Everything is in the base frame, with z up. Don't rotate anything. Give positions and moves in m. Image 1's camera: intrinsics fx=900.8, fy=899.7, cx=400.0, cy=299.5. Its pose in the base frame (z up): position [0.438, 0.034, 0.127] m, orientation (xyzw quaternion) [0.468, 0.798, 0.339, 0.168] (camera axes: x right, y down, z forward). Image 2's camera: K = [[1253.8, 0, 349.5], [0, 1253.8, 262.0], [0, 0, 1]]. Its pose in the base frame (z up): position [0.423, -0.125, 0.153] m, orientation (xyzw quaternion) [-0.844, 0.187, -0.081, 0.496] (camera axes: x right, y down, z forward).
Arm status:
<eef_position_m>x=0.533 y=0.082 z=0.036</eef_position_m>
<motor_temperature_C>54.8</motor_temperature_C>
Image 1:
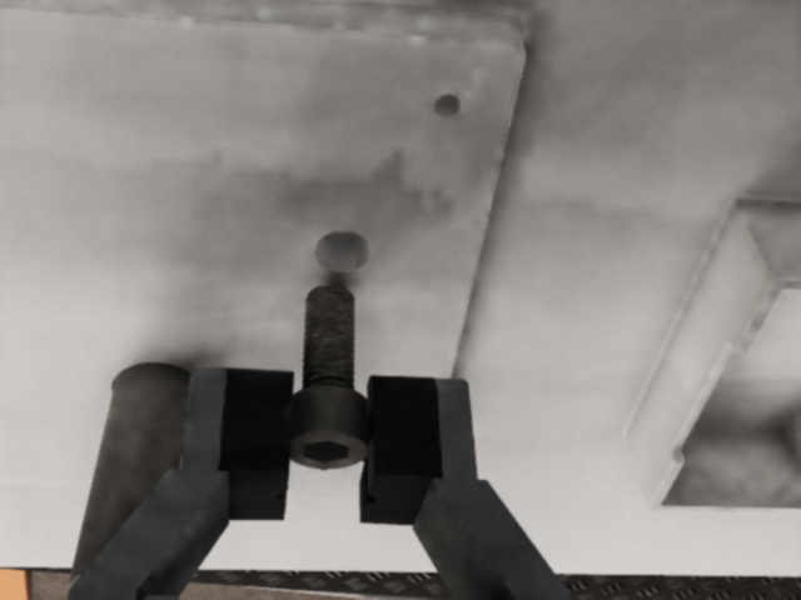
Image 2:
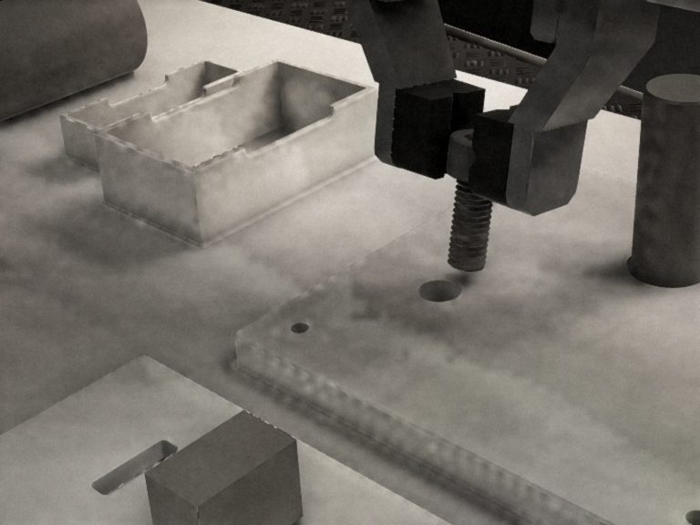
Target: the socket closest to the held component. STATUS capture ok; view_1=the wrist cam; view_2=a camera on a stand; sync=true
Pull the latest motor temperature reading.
54.8 C

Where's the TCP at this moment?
x=0.533 y=0.082 z=0.036

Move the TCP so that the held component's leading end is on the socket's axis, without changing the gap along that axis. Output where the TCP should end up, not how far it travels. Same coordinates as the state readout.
x=0.526 y=0.081 z=0.036
